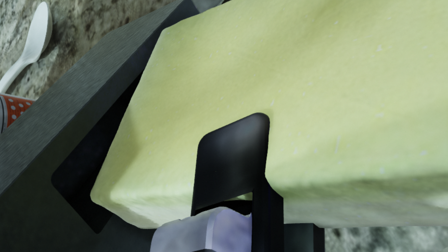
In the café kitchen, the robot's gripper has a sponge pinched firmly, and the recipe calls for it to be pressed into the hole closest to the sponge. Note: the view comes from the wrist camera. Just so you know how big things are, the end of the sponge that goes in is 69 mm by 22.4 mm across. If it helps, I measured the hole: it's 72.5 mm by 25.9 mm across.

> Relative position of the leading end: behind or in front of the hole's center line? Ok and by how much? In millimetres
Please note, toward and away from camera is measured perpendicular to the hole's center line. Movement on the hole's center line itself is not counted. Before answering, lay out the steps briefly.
Leading end at [148, 123], hole at [131, 134]
Gap along the axis ≈ 13.5 mm
Pushed straight in, it lands at [123, 130]
Its miss has a component of 6.6 px toward the viewer
Scale that way ≈ 2.1 px/mm
Offset = 6.6 / 2.1 = 3.1 mm
Answer: 3.1 mm in front
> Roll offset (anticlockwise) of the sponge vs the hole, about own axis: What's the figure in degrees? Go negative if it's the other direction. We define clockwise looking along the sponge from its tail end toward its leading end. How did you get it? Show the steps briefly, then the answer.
Across its leading end, its midline runs from [111, 214] to [179, 47]
Matched to the hole, that would run from [88, 195] to [196, 66]
So it's rolled about 17° anticlockwise
Answer: 17
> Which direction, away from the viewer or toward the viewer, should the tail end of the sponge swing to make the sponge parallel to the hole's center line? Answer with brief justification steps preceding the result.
If it were straight, the sponge would be seen about 44° from end-on
It's seen about 40° from end-on
Its tail end leans 44 - 40 = 4° toward the viewer, so its leading end points away from the viewer
Answer: away
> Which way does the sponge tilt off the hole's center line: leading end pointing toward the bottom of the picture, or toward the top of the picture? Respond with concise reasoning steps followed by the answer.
Leading end at [148, 123]
50 mm back along its center line: [264, 96]
If it were straight, that would be at [270, 90]
The difference has a component of 4.9 px toward the bottom of the picture
At about 3.62 px/mm, that's 4.9 / 3.62 = 1.4 mm
Its tail end leans asin(1.4 / 50) = 2° that way, so its leading end points toward the top of the picture
Answer: up
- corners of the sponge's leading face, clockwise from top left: [159, 29], [198, 64], [136, 229], [84, 198]
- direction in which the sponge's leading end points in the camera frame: [-0.71, 0.16, 0.69]
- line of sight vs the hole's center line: 42 degrees
